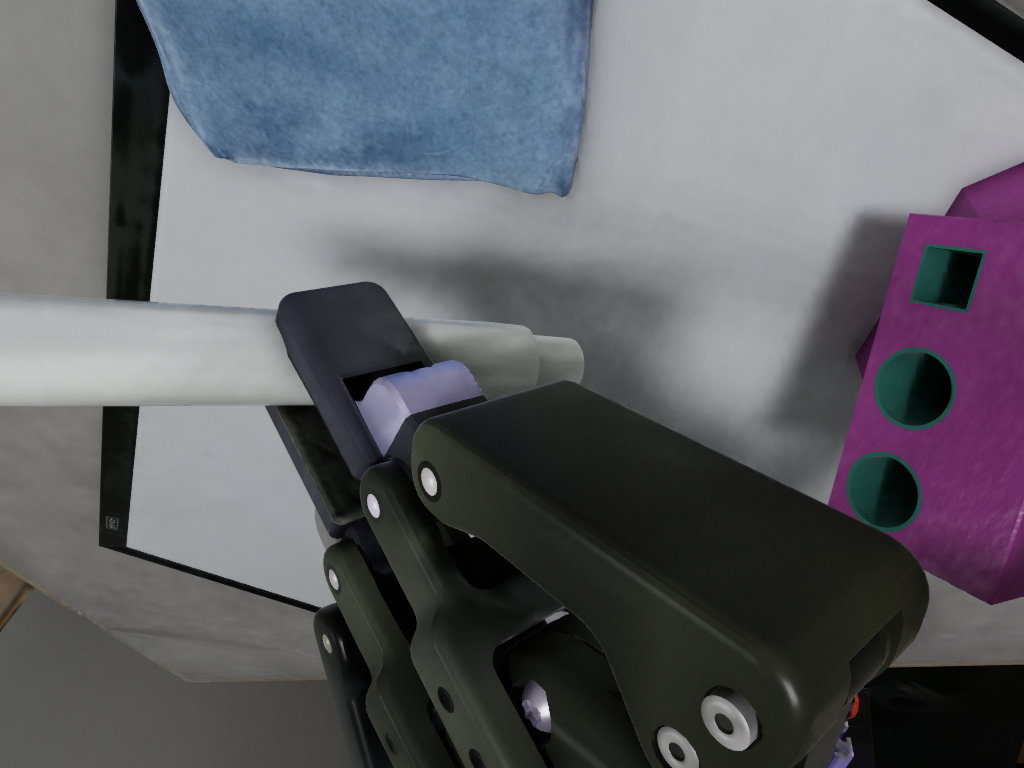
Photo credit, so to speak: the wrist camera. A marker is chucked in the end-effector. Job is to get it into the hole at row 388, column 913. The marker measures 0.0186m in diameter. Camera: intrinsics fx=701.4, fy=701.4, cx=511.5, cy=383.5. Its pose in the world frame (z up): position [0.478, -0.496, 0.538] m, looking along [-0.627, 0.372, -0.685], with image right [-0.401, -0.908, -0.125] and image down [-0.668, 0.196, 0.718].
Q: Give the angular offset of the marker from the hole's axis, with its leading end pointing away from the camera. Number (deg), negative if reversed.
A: -1

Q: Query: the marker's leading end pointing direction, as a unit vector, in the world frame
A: [-0.66, -0.61, -0.43]

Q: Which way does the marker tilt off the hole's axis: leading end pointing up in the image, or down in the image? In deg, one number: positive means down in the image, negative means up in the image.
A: 0

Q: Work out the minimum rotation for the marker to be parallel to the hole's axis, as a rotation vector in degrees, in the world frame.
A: [0, 0, -1]

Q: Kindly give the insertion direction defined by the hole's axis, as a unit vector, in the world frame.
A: [-0.67, -0.60, -0.44]

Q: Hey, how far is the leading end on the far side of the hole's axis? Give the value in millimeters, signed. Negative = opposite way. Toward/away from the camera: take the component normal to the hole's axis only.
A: +13.6

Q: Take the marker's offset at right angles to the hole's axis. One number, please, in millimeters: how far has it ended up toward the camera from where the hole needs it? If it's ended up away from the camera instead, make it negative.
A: -13.6 mm
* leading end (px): (570, 365)
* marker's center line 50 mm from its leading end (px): (368, 360)
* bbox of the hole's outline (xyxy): [878, 351, 951, 425]
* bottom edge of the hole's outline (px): (911, 425)
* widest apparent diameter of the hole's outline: 74 px
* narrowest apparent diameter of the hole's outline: 73 px
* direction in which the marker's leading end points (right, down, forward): [0.88, 0.01, 0.48]
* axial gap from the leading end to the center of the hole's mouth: 117.5 mm
